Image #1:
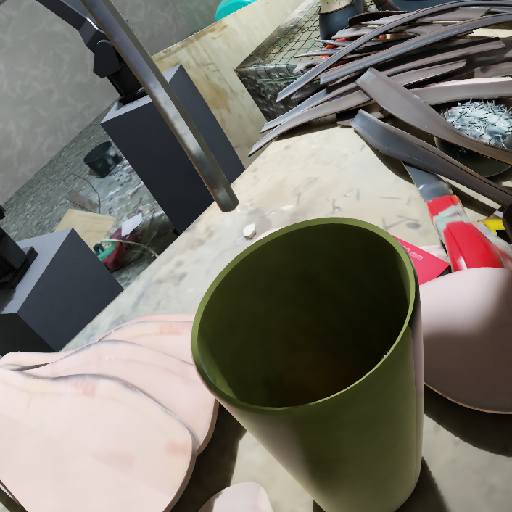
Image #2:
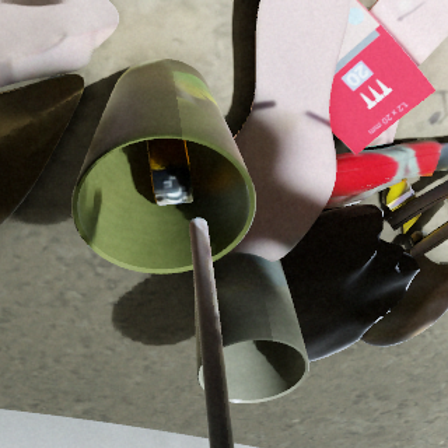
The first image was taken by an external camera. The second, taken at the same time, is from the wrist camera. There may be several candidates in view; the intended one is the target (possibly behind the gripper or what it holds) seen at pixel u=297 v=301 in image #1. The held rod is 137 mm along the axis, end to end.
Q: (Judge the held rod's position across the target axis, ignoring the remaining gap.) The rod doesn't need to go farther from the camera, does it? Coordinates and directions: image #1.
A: No, it doesn't.

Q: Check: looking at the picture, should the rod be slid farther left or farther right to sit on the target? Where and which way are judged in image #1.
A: Farther right

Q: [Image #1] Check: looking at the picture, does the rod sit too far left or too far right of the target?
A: Too far left
